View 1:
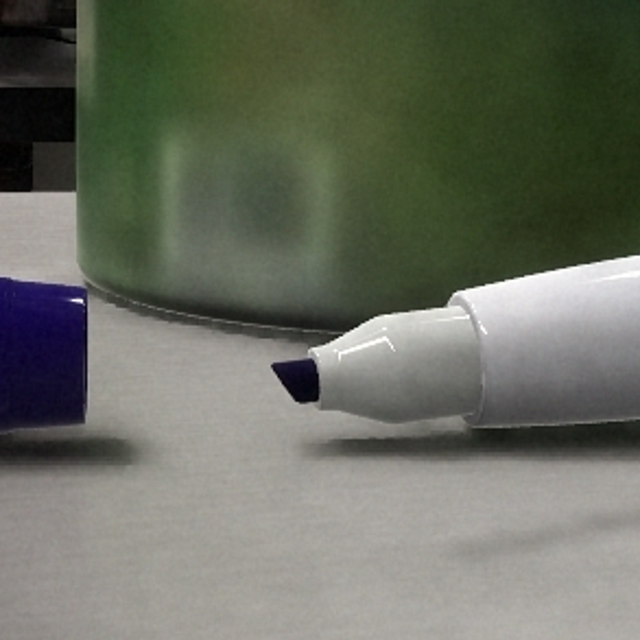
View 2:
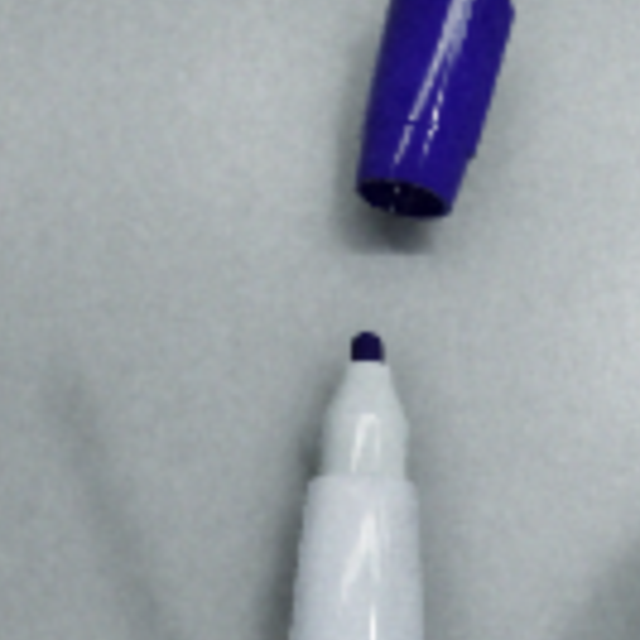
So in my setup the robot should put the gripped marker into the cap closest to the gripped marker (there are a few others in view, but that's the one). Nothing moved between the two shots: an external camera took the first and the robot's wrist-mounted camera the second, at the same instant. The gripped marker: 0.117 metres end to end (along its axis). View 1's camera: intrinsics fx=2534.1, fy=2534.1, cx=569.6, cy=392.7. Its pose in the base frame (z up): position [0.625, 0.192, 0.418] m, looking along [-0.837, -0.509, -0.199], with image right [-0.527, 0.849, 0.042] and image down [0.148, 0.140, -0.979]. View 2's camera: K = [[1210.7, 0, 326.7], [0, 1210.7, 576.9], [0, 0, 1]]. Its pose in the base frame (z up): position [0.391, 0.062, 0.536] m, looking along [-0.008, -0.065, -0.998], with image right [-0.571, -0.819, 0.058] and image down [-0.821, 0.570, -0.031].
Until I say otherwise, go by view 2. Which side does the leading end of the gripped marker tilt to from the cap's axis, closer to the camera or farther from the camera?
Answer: farther
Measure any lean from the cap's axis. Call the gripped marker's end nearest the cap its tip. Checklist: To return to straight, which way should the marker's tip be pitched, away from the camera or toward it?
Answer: The tip should be pitched 5.2° toward the camera.
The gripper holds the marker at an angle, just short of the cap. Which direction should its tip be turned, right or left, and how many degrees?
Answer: Right, 11.7 degrees
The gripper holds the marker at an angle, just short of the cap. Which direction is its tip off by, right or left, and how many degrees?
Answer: Left, 11.7 degrees
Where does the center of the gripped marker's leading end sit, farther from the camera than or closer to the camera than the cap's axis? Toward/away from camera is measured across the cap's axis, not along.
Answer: farther
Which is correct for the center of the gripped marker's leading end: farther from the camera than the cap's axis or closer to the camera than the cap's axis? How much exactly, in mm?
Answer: farther, 2.1 mm
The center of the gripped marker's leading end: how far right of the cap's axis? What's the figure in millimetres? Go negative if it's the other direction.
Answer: -0.2
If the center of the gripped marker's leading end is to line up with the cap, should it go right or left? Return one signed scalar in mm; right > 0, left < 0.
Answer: +0.2
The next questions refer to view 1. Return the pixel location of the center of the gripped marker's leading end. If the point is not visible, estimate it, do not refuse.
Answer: [271, 377]
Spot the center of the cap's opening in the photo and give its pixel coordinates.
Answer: [86, 356]
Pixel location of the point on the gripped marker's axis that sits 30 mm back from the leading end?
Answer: [535, 343]
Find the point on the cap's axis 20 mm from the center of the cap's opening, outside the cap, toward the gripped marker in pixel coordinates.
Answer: [276, 357]
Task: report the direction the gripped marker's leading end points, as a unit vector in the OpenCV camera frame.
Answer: [-0.93, 0.13, -0.33]
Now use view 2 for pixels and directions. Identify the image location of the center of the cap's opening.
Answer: [402, 199]
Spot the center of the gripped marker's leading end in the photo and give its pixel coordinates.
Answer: [366, 334]
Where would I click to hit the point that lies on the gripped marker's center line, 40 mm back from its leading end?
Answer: [356, 611]
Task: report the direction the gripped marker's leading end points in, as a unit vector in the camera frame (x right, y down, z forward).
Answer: [0.04, -0.99, 0.13]
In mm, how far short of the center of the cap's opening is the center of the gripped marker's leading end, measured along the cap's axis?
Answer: 19.5 mm
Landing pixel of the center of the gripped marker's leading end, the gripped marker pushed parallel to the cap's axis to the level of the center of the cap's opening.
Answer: [399, 204]
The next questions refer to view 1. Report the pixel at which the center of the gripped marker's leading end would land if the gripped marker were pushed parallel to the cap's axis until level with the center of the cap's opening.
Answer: [86, 375]
